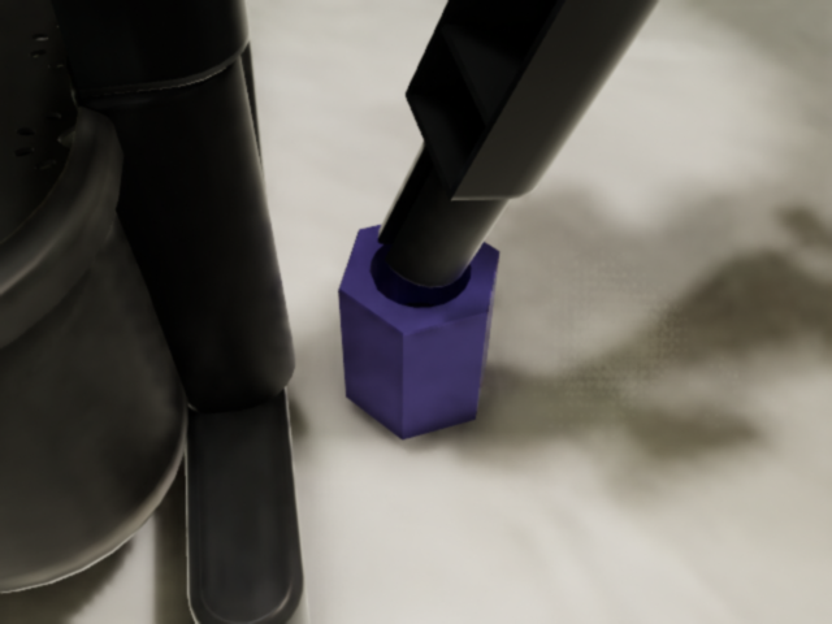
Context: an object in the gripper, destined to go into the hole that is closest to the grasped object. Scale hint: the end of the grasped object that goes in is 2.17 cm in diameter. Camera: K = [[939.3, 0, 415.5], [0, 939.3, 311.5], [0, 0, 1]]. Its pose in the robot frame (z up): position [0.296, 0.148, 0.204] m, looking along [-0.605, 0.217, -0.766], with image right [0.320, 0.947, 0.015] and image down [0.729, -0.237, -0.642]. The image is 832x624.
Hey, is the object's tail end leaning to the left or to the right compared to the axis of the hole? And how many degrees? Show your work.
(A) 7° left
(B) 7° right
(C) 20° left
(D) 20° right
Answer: Bottom at (420, 252)
50 mm back along its center line: (515, 87)
If it were straight, that would be at (425, 68)
The difference has a component of 90.8 px to the right
At about 5.29 px/mm, that's 90.8 / 5.29 = 17.2 mm
Its tail end leans asin(17.2 / 50) = 20° that way, so its bottom points to the left
Final answer: D

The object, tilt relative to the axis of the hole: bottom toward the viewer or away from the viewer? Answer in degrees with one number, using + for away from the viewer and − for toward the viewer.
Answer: 1

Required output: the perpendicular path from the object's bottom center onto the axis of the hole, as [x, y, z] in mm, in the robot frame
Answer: [0.7, -0.1, 0.0]

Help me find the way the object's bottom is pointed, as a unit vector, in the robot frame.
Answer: [-0.13, -0.32, -0.94]

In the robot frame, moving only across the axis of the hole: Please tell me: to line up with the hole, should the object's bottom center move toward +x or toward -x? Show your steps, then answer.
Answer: Move to the right ≈ 0.1 mm, along [0.34, 0.94, 0.00]
Move away from the viewer ≈ -0.7 mm, along [-0.94, 0.34, 0.00]
x: 0.1 × 0.34 + -0.7 × -0.94 = 0.7 mm
Final answer: +x

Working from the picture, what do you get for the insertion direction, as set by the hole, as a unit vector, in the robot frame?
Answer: [0.00, 0.00, -1.00]
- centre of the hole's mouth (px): (420, 269)
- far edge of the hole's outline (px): (421, 232)
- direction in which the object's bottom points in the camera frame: [-0.36, 0.58, 0.73]
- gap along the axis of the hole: 5.0 mm
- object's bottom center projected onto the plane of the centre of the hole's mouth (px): (420, 266)
